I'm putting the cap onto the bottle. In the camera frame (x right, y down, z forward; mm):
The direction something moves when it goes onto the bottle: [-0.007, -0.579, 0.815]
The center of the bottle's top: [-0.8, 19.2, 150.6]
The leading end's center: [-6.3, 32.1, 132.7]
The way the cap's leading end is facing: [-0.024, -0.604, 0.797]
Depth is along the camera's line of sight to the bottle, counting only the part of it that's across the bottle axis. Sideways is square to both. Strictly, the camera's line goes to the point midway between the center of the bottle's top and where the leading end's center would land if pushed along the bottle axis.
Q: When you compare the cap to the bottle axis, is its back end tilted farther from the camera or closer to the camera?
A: Farther

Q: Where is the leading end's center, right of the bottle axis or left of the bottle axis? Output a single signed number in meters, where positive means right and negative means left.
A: -0.0057

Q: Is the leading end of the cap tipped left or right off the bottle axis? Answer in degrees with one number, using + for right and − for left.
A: -1
